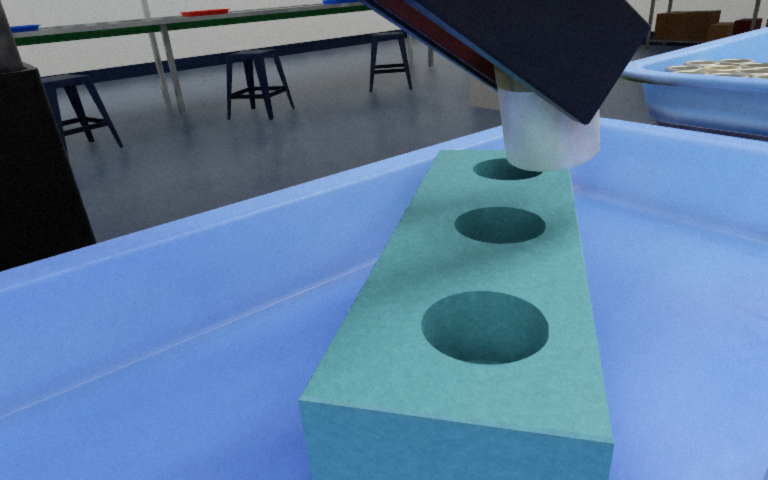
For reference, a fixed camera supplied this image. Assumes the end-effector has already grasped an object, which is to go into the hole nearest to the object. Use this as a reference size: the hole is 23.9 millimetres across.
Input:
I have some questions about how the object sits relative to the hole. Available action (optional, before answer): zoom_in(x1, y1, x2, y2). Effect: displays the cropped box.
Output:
zoom_in(420, 10, 720, 310)
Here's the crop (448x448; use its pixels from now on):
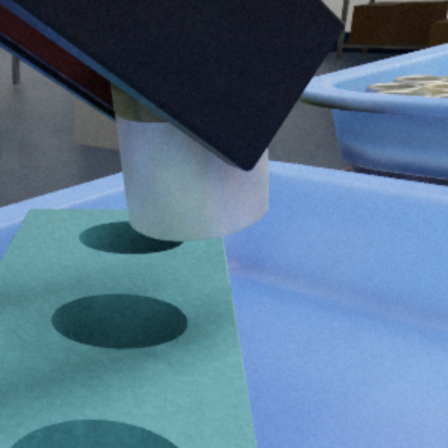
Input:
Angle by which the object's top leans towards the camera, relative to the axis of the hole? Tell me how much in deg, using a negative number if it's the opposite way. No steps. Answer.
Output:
+8
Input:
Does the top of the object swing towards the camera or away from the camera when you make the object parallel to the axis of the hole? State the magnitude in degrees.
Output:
8° away
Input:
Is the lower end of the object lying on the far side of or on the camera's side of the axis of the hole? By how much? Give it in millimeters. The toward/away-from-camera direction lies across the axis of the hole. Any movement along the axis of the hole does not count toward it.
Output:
7.4 mm to the far side
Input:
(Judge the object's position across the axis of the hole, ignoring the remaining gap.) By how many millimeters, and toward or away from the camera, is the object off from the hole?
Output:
7.4 mm away from the camera.
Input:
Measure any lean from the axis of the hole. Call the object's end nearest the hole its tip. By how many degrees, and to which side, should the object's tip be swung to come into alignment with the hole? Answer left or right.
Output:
8 degrees, left
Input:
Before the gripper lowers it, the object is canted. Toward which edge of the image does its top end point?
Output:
Left
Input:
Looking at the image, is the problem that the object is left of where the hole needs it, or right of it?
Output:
It's right of it.
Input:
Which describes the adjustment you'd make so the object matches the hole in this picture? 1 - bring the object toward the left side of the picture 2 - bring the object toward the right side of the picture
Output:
1
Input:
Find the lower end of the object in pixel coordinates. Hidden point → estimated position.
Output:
(197, 210)
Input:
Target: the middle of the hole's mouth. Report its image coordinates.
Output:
(119, 319)
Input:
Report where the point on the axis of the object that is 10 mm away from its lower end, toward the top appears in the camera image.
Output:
(193, 156)
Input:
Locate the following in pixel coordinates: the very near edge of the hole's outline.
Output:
(114, 348)
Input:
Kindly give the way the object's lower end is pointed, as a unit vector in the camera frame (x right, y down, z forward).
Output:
[0.23, 0.83, 0.51]
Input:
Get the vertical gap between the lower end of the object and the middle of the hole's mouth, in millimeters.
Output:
17.8
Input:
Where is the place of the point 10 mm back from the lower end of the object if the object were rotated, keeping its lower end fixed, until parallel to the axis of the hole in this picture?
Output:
(201, 152)
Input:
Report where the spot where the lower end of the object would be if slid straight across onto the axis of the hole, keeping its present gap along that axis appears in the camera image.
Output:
(121, 223)
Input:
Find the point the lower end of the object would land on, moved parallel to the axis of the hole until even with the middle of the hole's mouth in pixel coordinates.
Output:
(190, 305)
